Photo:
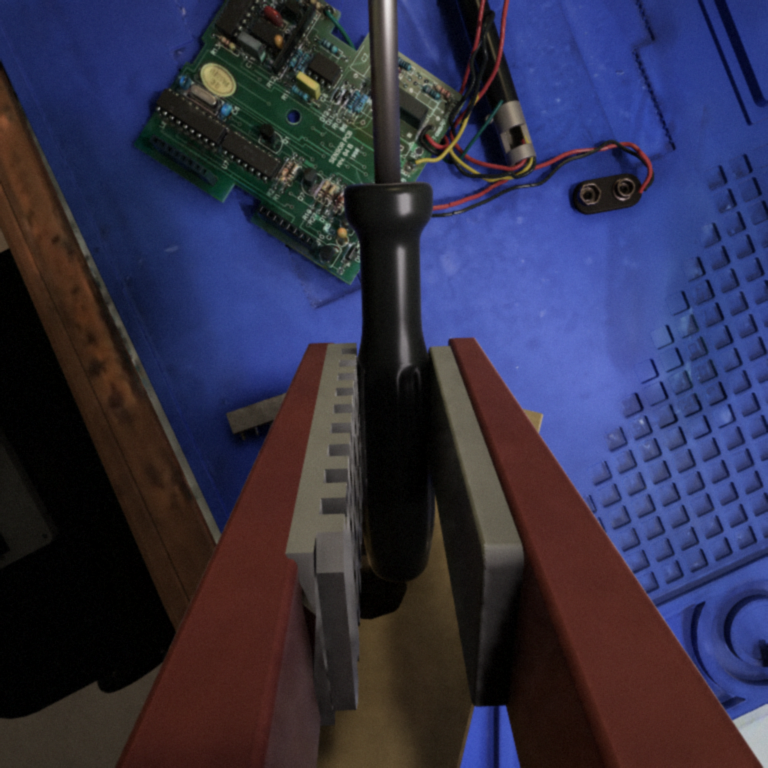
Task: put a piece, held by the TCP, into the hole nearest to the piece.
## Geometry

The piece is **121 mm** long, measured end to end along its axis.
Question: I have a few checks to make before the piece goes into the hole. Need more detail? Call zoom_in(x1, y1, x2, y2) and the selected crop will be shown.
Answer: zoom_in(210, 360, 570, 720)
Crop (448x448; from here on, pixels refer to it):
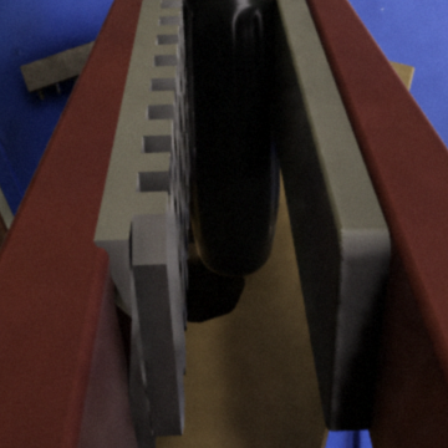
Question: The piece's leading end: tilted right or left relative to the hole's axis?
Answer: right
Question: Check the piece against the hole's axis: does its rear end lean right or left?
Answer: left
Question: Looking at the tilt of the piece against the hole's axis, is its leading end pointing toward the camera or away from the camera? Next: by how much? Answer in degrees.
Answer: toward, 3.4°
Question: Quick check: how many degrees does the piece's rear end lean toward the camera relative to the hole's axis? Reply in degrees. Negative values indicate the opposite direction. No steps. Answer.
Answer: -3.4
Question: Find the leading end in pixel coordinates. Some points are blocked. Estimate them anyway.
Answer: x=235, y=257
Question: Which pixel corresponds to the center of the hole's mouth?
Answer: x=195, y=280
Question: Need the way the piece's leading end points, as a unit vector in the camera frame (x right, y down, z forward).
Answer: [0.03, 0.92, 0.39]
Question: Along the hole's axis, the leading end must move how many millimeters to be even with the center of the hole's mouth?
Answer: 2 mm
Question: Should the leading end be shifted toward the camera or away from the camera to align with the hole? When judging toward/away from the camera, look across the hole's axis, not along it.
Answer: toward
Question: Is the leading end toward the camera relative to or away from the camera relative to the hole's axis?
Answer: away
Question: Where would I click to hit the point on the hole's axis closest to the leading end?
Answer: x=196, y=270
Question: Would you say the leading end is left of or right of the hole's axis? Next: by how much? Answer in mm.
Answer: right, 5 mm
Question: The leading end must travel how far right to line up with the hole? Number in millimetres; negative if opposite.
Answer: -5
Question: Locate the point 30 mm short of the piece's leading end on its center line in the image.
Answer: x=229, y=51
